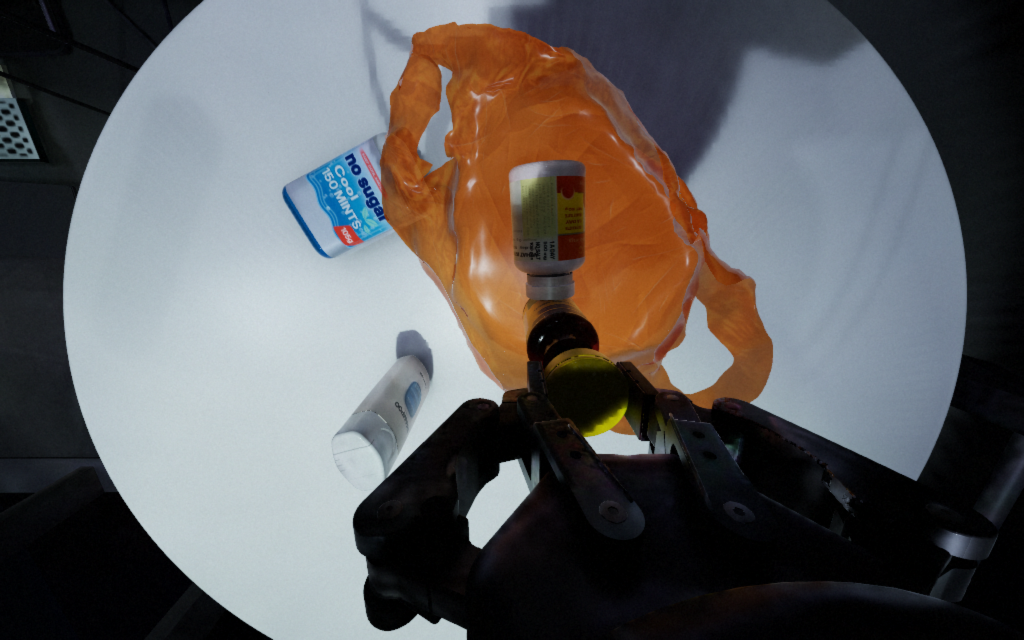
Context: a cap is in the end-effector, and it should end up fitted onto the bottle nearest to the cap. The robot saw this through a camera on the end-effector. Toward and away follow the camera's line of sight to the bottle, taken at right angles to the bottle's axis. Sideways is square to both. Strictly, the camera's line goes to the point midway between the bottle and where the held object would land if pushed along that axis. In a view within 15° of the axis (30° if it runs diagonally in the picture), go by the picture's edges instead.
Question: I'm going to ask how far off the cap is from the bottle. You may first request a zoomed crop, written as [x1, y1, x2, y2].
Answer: [500, 320, 650, 470]
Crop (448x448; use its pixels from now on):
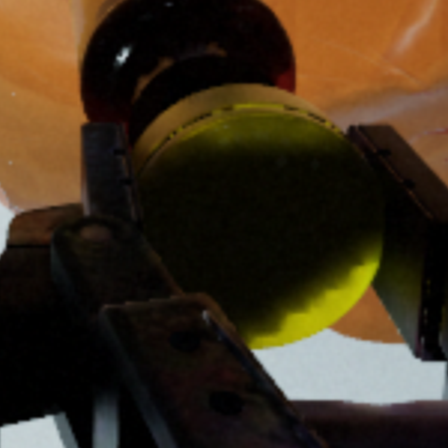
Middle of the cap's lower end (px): [238, 196]
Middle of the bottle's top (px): [207, 128]
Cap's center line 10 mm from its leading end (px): [251, 224]
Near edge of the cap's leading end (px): [196, 93]
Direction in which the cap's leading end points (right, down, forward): [0.00, -0.24, 0.97]
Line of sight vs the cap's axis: 28 degrees
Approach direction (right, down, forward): [0.00, -0.30, 0.95]
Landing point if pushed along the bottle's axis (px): [202, 108]
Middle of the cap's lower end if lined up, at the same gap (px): [244, 220]
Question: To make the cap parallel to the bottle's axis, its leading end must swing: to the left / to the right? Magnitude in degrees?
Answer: 1 degree right
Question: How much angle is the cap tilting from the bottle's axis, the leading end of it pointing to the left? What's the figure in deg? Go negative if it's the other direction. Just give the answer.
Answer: 1
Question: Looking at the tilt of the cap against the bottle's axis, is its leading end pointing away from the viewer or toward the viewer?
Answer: Away
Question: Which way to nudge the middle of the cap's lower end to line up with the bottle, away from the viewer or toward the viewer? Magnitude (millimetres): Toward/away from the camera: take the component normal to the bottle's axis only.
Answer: 4.8 mm away
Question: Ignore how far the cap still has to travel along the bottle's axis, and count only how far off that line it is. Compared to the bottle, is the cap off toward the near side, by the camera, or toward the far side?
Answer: Toward the near side, 4.8 mm.
